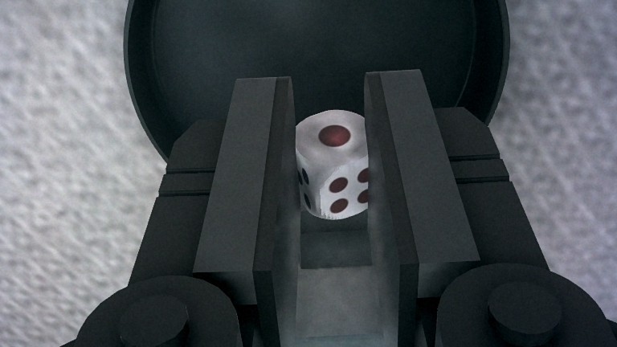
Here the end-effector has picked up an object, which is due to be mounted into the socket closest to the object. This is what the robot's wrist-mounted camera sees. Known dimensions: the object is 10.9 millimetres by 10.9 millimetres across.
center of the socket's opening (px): (335, 237)
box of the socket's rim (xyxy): [297, 206, 376, 269]
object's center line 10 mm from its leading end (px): (334, 140)
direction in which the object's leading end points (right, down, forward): [0.05, 0.69, 0.72]
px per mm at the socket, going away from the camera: 4.6
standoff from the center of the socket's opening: 19.7 mm
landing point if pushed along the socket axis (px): (338, 270)
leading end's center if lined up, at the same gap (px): (332, 157)
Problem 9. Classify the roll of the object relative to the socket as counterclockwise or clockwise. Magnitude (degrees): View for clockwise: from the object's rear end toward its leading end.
counterclockwise, 21 deg
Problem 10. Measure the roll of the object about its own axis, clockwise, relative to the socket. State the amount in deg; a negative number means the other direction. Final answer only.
-21
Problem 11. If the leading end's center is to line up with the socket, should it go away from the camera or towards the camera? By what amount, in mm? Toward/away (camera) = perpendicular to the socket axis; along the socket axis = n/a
away, 6.9 mm
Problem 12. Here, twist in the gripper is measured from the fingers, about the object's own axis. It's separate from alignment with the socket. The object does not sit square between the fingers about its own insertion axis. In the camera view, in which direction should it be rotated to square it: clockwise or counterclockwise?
Clockwise
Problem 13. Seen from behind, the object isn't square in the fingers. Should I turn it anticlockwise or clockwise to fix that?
clockwise
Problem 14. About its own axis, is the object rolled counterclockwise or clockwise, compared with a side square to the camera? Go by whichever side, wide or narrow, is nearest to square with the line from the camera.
counterclockwise
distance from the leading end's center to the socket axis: 6.9 mm
